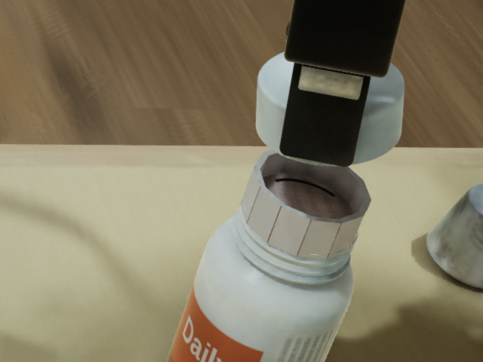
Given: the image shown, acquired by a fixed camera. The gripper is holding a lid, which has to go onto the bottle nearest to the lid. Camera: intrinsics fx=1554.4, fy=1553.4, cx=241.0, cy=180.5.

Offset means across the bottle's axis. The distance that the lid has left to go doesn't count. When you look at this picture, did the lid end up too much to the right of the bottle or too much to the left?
left
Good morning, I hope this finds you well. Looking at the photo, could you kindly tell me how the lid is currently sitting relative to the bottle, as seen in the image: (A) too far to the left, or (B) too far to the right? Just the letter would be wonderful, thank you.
A
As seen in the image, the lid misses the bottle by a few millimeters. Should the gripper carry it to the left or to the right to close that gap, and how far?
To the right, 2 mm
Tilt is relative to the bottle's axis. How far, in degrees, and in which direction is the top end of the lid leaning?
15.5° to the left
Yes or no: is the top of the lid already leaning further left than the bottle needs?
yes
